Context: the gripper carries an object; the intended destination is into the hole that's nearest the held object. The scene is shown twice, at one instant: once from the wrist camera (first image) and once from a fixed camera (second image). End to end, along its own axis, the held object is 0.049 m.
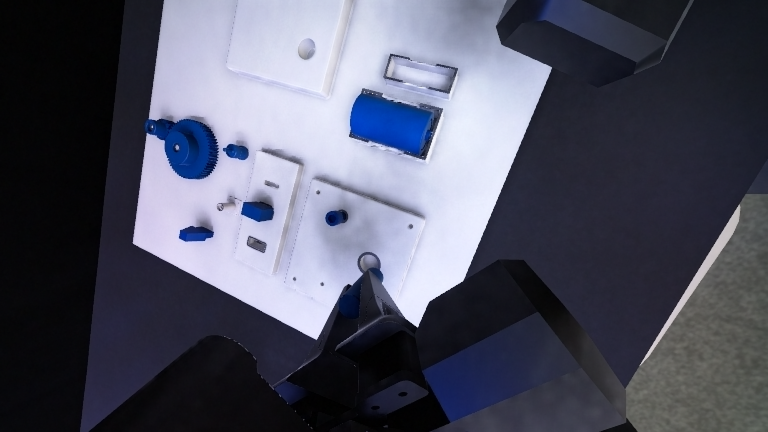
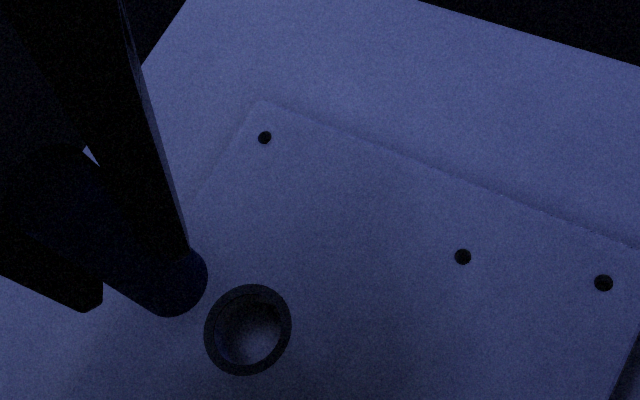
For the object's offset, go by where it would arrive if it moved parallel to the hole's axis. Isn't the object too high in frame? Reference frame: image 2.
Yes
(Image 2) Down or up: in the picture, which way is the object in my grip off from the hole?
up
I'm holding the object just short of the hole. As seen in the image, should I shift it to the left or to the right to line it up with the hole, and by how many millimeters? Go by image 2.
To the right, 9.7 mm
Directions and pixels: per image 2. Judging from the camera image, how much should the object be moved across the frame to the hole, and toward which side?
9.7 mm toward the right
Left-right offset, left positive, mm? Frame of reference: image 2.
9.7 mm
